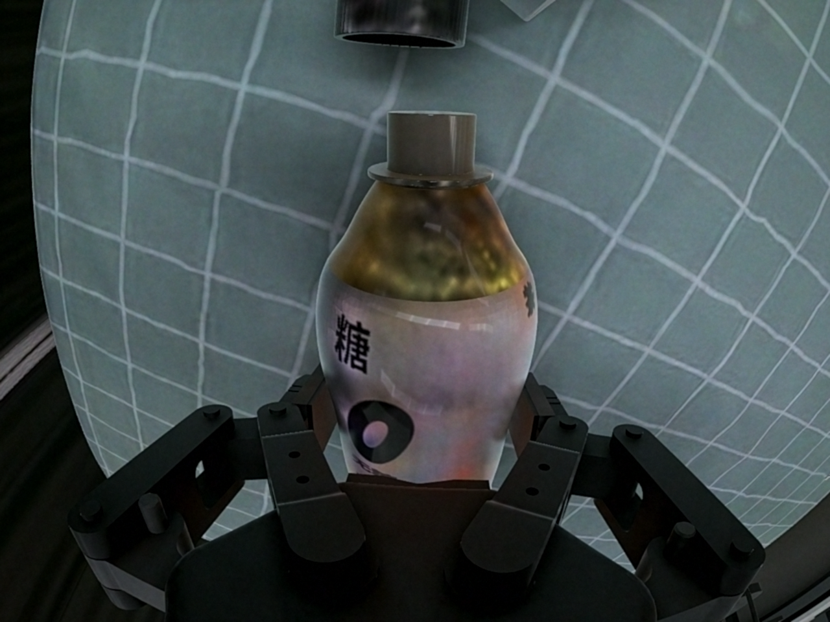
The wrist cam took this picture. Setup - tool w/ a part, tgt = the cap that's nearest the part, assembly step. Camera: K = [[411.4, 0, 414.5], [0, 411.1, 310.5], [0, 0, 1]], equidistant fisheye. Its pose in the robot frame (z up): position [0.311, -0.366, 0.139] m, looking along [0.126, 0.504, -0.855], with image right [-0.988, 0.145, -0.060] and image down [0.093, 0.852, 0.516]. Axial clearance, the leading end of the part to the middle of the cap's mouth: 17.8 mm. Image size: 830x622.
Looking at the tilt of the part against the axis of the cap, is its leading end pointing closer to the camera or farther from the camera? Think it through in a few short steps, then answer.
Leading end at (431, 111)
50 mm back along its center line: (428, 290)
If it were straight, that would be at (415, 288)
The difference has a component of 2.5 px closer to the camera
At about 1.65 px/mm, that's 2.5 / 1.65 = 1.5 mm
Its rear end leans asin(1.5 / 50) = 2° that way, so its leading end points farther from the camera
Final answer: farther
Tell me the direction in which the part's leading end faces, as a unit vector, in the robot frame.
[-0.15, -0.99, -0.02]
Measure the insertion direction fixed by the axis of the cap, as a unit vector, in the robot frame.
[-0.23, -0.97, 0.00]
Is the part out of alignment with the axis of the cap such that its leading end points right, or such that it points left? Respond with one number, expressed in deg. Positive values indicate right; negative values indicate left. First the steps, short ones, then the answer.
Leading end at (431, 111)
50 mm back along its center line: (428, 290)
If it were straight, that would be at (415, 288)
The difference has a component of 13.0 px right
At about 3.45 px/mm, that's 13.0 / 3.45 = 3.8 mm
Its rear end leans asin(3.8 / 50) = 4° that way, so its leading end points left
Final answer: -4
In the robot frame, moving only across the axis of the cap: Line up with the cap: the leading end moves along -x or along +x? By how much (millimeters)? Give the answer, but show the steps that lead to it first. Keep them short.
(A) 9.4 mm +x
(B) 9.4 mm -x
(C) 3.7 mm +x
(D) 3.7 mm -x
Move right ≈ -9.6 mm, along [-0.97, 0.23, -0.06]
Move farther from the camera ≈ 1.3 mm, along [0.06, -0.02, -1.00]
x: -9.6 × -0.97 + 1.3 × 0.06 = 9.4 mm
Final answer: A
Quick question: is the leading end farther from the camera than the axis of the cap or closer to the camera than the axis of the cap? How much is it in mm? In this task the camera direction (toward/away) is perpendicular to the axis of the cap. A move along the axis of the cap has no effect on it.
Can't tell exactly from this view: probably between 4.0 mm closer and 6.0 mm farther. I'd look again from closer, or from another side.
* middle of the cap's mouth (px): (398, 40)
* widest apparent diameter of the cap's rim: 113 px
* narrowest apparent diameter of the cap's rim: 11 px
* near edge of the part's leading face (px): (433, 113)
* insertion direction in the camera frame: [0.08, -0.85, -0.52]
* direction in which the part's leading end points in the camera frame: [0.01, -0.87, -0.50]
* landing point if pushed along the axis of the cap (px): (438, 43)
